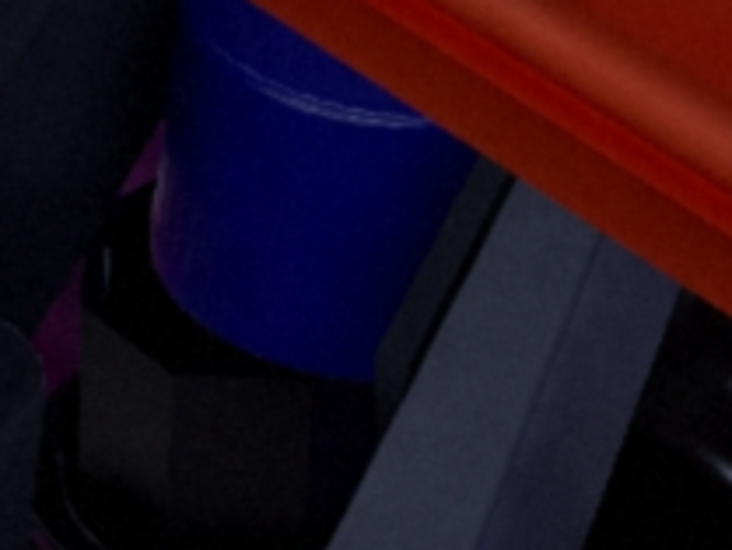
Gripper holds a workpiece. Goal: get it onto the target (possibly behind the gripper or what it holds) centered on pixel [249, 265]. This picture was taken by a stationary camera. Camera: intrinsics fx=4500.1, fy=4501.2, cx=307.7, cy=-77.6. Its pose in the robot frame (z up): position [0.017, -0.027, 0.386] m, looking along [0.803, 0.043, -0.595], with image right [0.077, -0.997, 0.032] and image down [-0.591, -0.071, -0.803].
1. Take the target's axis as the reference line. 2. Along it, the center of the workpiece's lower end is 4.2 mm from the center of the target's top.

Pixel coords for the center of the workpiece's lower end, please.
(370, 253)
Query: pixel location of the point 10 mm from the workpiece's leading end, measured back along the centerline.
(383, 123)
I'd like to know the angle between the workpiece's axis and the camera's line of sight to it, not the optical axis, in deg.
56
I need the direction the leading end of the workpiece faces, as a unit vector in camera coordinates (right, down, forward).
[-0.08, 0.86, 0.50]
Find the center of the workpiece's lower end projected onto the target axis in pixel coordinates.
(251, 216)
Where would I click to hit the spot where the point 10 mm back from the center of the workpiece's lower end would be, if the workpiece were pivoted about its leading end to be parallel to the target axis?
(376, 133)
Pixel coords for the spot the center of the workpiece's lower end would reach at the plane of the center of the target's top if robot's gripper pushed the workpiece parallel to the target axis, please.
(367, 302)
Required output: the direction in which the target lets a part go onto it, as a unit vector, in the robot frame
[0.00, 0.00, -1.00]
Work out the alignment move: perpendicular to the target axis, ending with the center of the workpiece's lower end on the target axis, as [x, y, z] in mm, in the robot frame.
[2.8, 7.9, 0.0]
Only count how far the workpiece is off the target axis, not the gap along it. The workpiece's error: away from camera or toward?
Toward the camera.
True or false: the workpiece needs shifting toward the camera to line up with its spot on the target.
False
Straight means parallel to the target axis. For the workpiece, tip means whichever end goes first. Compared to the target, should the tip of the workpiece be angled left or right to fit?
Right.
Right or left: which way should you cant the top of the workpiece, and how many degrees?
Left, 2 degrees
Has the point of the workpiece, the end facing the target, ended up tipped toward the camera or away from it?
Toward the camera
